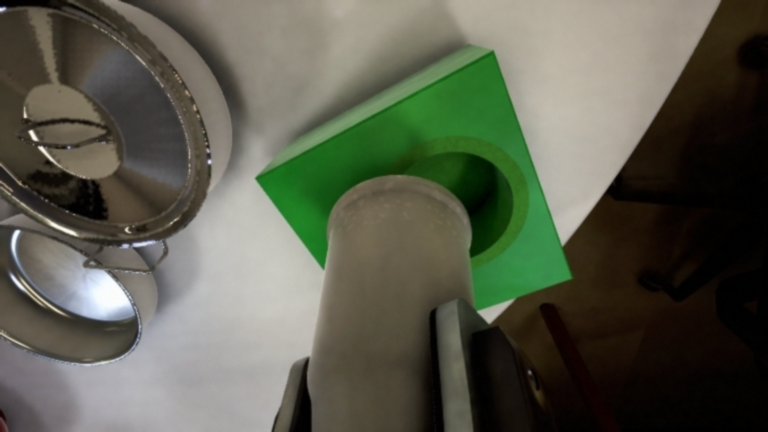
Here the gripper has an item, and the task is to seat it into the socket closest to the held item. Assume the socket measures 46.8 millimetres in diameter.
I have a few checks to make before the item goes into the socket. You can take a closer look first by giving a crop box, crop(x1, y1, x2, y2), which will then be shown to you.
crop(220, 2, 650, 432)
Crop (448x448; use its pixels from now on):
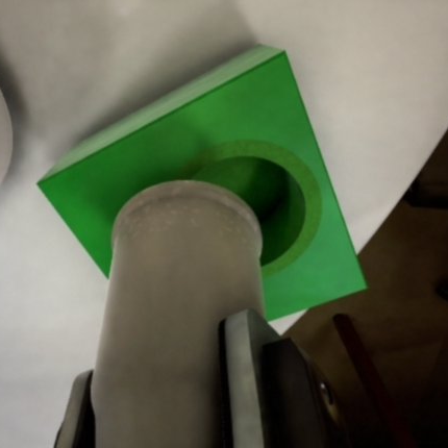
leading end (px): [186, 238]
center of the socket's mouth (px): [239, 218]
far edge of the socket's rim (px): [244, 270]
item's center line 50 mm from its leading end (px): [181, 402]
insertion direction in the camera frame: [0.04, -0.48, 0.88]
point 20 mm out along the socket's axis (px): [247, 248]
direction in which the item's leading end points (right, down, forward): [0.05, -0.66, 0.75]
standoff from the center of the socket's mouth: 19 mm
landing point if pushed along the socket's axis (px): [186, 211]
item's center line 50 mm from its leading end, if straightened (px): [185, 372]
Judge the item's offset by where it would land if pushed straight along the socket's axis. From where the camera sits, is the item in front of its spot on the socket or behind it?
in front
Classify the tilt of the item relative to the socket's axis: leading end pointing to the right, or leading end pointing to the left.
right
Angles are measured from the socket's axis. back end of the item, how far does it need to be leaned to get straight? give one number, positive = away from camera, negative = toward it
-12°
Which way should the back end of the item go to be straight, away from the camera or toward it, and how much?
Toward the camera, 12 degrees.
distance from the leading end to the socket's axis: 19 mm
